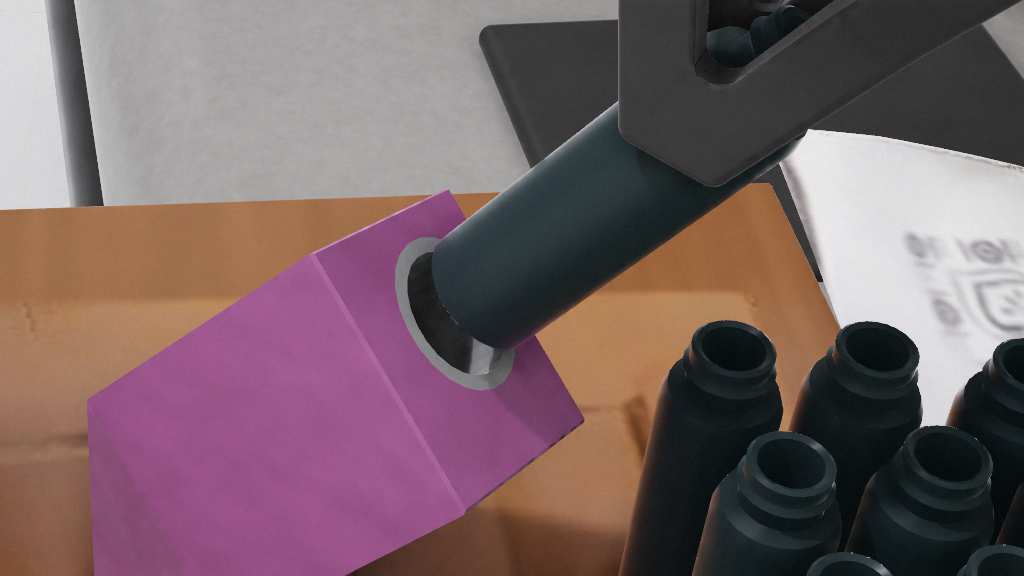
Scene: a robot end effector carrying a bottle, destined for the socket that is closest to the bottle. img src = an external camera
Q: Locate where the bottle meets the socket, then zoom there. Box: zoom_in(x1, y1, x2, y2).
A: zoom_in(360, 120, 760, 520)
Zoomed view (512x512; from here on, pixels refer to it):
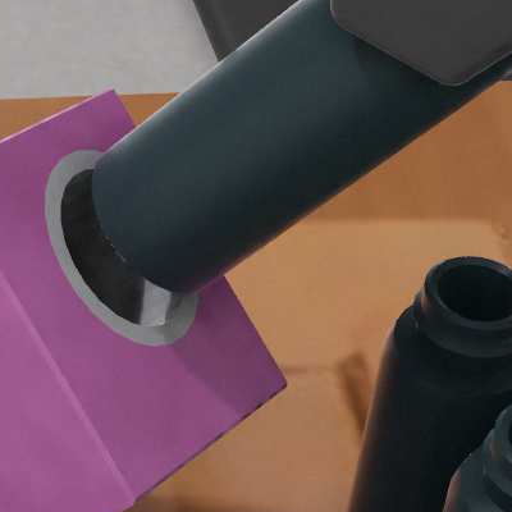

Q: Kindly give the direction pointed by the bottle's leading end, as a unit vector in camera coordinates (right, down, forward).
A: [-0.65, 0.48, 0.59]

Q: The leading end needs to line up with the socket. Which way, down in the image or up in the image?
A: down

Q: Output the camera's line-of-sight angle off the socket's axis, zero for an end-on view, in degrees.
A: 55

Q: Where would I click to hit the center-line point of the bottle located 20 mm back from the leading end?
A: [273, 132]

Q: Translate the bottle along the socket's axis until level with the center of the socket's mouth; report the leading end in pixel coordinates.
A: [120, 241]

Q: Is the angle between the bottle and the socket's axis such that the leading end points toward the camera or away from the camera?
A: away

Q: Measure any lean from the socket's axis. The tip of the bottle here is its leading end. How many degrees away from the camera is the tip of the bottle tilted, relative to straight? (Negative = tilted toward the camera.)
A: 2°

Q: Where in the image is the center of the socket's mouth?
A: [123, 246]

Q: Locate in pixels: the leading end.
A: [152, 222]

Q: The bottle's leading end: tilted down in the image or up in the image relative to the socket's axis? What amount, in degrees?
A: 5 degrees down

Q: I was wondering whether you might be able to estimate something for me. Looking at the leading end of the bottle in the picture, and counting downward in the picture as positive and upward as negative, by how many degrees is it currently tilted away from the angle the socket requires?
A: +5°

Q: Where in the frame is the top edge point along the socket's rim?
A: [79, 171]
